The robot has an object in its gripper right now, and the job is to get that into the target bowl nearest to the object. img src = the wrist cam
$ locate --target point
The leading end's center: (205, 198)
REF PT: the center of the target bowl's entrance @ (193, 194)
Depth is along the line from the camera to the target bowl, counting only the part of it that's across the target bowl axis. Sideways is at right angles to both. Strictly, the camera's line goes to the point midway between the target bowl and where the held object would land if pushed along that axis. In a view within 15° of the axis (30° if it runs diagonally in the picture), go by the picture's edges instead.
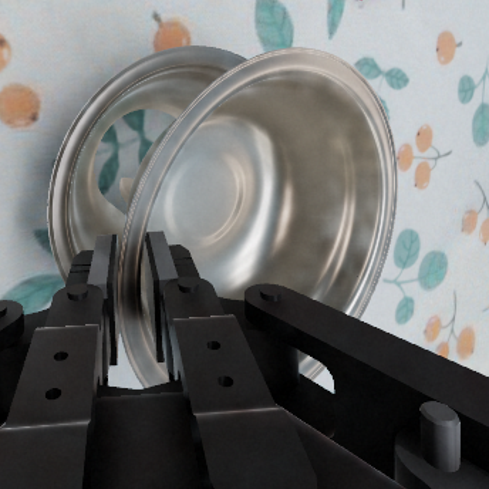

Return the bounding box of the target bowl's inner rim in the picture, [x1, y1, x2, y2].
[65, 62, 294, 324]
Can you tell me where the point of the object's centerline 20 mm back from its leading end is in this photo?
(237, 214)
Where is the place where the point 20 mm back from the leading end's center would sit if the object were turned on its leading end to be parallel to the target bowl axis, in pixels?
(233, 212)
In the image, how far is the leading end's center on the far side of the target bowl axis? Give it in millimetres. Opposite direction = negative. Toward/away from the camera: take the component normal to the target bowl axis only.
0.4
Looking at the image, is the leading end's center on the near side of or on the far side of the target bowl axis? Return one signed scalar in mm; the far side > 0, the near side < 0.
0.4
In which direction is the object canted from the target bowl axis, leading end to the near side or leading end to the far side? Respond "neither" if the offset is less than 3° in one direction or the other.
Near side
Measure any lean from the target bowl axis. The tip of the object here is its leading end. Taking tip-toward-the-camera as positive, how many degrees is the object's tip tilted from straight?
6 degrees
